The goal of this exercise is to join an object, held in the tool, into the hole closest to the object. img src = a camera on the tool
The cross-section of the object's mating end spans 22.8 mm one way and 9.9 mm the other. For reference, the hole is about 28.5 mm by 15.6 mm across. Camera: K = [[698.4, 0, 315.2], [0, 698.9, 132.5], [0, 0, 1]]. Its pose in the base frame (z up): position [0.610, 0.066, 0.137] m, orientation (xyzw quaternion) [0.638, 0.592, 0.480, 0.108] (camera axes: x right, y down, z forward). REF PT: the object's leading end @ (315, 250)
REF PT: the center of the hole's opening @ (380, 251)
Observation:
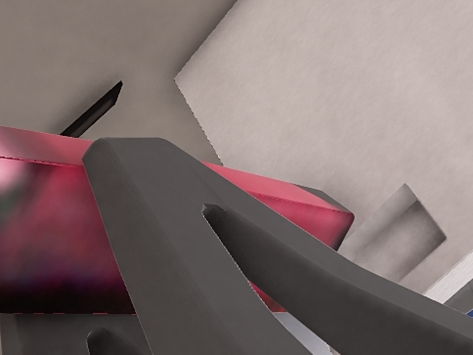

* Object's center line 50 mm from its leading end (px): (115, 234)
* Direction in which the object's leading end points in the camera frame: [0.58, 0.18, 0.79]
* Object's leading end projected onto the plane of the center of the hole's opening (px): (363, 254)
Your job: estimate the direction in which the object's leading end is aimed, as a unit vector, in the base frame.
[0.61, 0.79, 0.00]
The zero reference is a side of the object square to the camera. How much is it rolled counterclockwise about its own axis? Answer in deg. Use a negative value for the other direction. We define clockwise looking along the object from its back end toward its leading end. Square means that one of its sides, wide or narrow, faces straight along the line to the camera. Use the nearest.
-28.6
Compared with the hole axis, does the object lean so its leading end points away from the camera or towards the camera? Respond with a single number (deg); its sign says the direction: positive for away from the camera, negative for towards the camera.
+0.3
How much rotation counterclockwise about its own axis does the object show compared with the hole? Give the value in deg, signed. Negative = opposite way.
+19.1
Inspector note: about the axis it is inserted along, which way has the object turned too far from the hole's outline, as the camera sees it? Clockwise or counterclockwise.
counterclockwise
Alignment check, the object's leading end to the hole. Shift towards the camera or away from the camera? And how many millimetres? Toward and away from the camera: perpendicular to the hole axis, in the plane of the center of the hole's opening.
Towards, 4 mm
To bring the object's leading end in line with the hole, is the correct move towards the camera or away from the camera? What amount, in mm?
Towards, 4 mm
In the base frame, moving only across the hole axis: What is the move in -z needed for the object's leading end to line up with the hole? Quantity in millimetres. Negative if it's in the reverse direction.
-2
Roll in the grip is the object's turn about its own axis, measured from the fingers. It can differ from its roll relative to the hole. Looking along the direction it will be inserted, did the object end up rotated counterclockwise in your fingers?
Yes
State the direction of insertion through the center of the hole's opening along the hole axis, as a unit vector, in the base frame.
[0.61, 0.80, 0.00]
